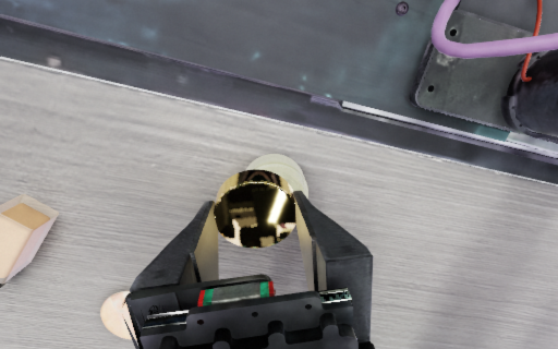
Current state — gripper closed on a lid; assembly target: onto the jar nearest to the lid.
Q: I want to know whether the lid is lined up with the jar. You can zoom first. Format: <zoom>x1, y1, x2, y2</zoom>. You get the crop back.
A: <zoom>150, 90, 350, 290</zoom>
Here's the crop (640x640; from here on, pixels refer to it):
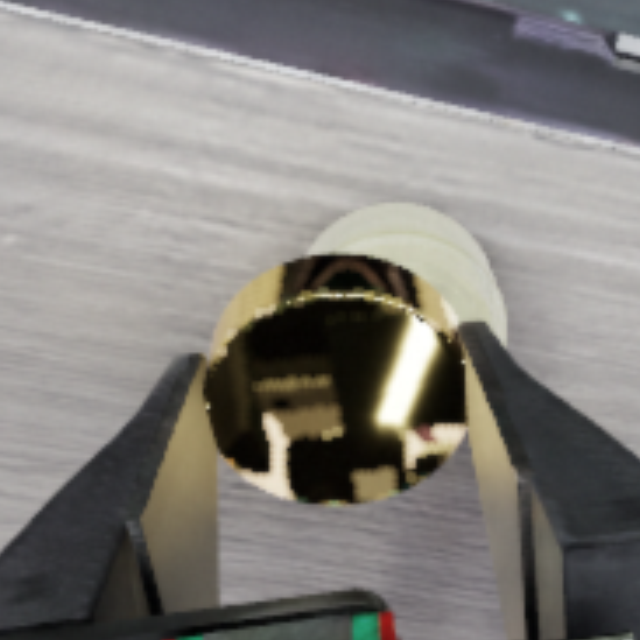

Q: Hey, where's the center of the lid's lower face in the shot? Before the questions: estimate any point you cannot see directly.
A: (338, 363)

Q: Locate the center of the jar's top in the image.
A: (400, 360)

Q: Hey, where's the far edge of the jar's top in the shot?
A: (400, 452)

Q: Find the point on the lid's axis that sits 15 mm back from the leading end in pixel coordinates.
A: (339, 406)

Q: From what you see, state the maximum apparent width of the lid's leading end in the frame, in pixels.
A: 254 px

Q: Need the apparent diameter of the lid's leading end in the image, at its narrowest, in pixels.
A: 206 px

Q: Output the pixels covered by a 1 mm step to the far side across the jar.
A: 4.0

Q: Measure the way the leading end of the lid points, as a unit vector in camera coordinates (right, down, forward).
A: [-0.08, -0.50, 0.86]

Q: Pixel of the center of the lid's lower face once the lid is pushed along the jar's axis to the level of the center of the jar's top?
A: (340, 343)

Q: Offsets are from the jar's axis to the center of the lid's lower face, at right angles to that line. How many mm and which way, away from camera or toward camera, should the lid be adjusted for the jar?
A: 4.4 mm away from the camera.

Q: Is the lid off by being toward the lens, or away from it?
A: Toward the lens, 4.4 mm.

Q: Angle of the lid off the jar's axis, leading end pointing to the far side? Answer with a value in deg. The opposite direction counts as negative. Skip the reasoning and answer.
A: -11

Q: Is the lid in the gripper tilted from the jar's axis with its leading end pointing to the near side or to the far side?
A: Near side

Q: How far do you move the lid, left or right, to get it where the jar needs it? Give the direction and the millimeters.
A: 13.8 mm right

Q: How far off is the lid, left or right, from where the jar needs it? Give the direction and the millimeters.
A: 13.8 mm left
